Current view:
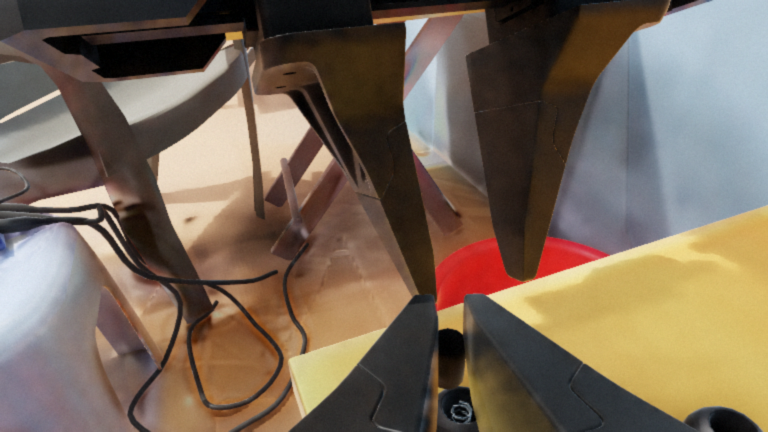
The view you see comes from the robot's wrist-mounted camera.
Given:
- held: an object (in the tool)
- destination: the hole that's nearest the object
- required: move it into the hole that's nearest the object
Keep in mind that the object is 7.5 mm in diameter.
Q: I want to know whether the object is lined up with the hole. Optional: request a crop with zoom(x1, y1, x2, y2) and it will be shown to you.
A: zoom(400, 272, 560, 432)
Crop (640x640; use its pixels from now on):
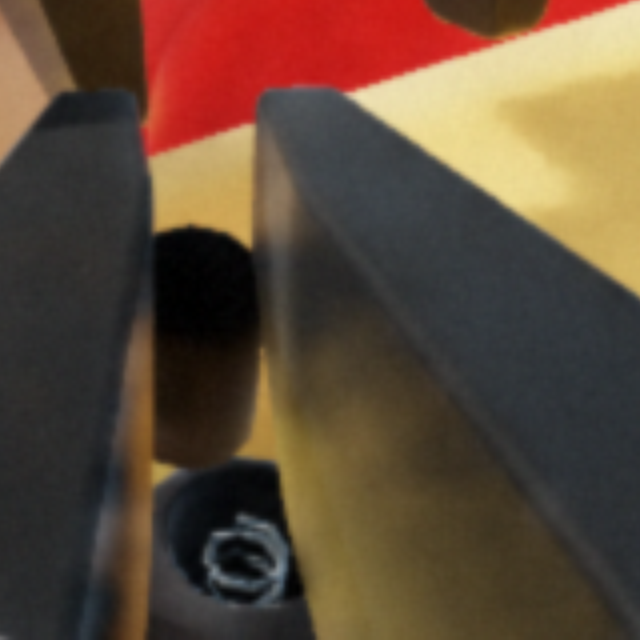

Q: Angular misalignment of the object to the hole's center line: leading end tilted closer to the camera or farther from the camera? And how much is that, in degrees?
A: 9° farther

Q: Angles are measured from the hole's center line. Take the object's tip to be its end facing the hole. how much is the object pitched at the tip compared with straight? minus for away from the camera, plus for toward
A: -9°
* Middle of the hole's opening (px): (248, 534)
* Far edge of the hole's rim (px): (250, 470)
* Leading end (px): (186, 413)
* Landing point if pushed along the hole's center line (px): (183, 505)

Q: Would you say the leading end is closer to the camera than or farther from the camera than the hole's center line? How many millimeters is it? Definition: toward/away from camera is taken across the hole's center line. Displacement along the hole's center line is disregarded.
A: 1.6 mm farther

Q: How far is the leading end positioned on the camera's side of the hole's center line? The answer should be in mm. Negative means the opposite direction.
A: -1.6
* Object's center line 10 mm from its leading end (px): (194, 308)
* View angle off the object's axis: 32°
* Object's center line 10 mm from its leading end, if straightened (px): (191, 286)
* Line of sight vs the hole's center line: 38°
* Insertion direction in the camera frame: [0.04, 0.85, 0.53]
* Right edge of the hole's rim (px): (329, 543)
